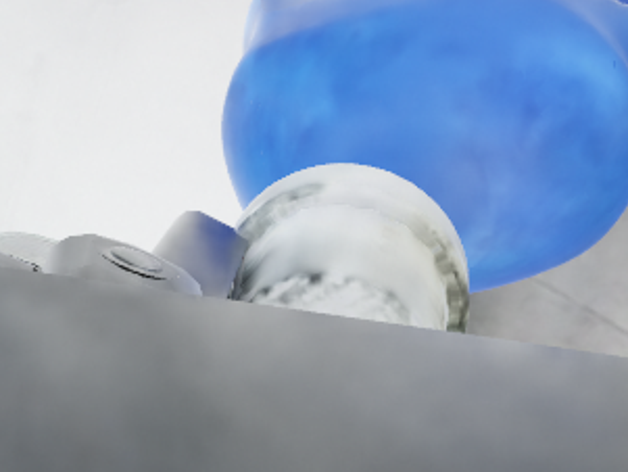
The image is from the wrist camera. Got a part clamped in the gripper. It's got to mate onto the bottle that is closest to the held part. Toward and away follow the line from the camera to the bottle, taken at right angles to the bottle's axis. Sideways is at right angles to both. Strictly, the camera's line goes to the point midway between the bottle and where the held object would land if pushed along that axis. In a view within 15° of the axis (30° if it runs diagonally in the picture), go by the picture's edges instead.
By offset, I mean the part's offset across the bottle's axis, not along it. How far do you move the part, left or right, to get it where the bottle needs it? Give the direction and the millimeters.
4 mm right
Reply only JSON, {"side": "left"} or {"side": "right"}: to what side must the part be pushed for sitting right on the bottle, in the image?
{"side": "right"}
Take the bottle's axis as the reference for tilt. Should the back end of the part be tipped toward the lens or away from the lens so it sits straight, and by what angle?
Away from the lens, 8°
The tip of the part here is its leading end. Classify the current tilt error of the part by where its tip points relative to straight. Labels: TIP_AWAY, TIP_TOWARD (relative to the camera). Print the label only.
TIP_AWAY
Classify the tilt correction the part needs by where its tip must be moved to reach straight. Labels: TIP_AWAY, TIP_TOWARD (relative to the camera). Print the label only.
TIP_TOWARD
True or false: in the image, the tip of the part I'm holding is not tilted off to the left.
False
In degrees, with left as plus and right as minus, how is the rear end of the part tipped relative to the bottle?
-5°
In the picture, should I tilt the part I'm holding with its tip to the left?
No
